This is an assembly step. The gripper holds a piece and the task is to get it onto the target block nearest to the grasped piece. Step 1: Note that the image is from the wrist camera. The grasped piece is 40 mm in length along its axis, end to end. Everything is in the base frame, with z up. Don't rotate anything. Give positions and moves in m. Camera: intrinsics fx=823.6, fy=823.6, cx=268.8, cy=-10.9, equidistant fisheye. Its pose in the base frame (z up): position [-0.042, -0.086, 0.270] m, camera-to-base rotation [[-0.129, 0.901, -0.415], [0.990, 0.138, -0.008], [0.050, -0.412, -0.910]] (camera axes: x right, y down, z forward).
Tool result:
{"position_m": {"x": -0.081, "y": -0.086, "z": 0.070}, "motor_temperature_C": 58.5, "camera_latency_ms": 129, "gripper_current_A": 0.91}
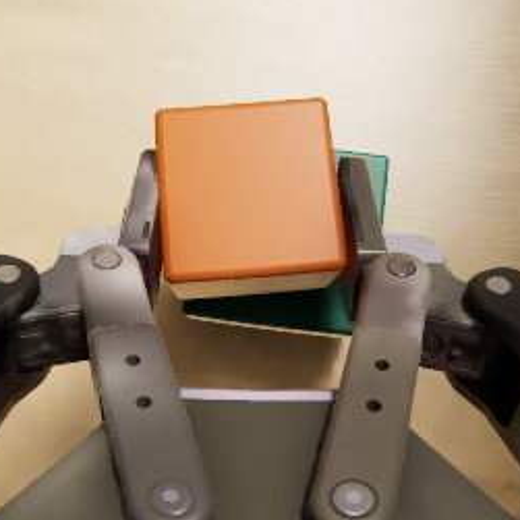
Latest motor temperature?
58.5 C
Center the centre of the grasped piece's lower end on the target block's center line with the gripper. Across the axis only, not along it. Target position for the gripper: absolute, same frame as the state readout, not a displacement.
{"x": -0.080, "y": -0.074, "z": 0.070}
